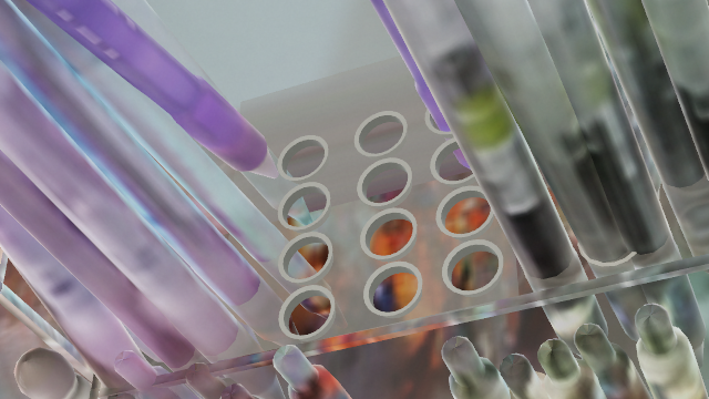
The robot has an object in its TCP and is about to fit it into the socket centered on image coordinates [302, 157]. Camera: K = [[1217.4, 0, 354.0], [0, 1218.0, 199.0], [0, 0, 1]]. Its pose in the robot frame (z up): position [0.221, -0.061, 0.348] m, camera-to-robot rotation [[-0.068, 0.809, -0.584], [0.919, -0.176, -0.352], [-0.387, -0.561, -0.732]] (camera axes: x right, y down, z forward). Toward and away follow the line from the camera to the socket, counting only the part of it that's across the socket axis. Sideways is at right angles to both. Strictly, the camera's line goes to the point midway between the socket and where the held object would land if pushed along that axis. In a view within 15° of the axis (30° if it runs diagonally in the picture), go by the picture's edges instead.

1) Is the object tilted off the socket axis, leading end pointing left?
No

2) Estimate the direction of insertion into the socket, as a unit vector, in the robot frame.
[0.00, 0.00, -1.00]

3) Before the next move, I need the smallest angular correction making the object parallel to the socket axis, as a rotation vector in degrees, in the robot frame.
[1, -14, 0]

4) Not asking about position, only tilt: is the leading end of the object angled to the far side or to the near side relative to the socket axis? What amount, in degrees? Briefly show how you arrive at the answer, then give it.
If it were straight, the object would be seen about 46° from end-on
It's seen about 35° from end-on
Its top leans 46 - 35 = 11° to the near side, so its leading end points to the far side
Final answer: Far side, 11 degrees

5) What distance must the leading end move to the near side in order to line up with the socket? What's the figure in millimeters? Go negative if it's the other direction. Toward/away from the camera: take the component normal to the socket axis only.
-3.7

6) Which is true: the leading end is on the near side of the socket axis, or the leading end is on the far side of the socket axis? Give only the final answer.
Near side

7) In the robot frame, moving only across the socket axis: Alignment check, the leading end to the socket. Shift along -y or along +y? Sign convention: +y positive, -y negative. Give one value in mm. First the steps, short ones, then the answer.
Move right ≈ 7.7 mm, along [-0.55, 0.84, 0.00]
Move to the far side ≈ 3.7 mm, along [-0.84, -0.55, 0.00]
y: 7.7 × 0.84 + 3.7 × -0.55 = 4.4 mm
Final answer: 4.4
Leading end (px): [276, 176]
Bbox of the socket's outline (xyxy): [281, 138, 324, 176]
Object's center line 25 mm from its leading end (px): [228, 134]
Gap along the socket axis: 3.7 mm
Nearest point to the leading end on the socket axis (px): [296, 148]
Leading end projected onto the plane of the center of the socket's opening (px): [283, 185]
